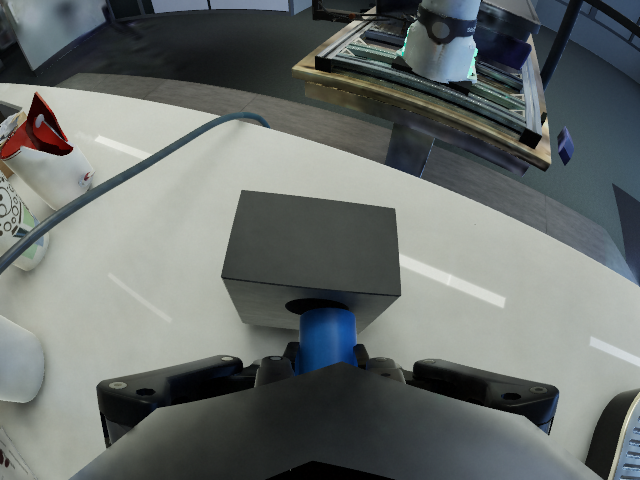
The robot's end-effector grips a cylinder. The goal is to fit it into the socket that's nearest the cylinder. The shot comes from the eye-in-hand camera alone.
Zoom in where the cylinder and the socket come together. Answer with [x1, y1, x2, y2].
[250, 220, 410, 380]
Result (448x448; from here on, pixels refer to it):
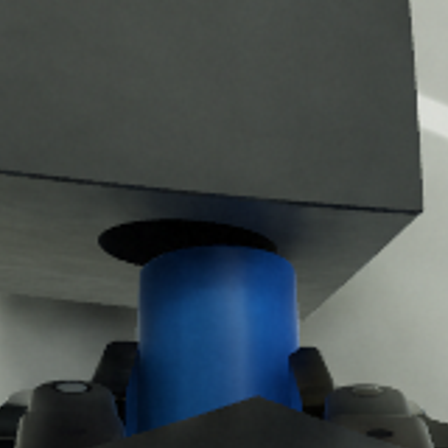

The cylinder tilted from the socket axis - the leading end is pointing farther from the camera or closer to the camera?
Farther

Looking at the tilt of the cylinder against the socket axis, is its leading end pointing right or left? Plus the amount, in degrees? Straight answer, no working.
3° left

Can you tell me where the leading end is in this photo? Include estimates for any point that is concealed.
(217, 274)

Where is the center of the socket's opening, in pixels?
(187, 248)

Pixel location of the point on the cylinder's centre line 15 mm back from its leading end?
(217, 345)

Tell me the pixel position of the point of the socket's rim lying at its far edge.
(187, 273)

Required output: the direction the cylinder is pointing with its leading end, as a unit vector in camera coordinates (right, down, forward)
[0.00, -0.81, 0.59]

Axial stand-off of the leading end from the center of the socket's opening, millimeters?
4.5 mm

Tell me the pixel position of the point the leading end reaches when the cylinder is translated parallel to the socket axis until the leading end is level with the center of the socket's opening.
(218, 252)

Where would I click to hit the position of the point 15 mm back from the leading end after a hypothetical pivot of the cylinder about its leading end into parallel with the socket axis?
(213, 346)

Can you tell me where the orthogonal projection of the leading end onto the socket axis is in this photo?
(185, 270)
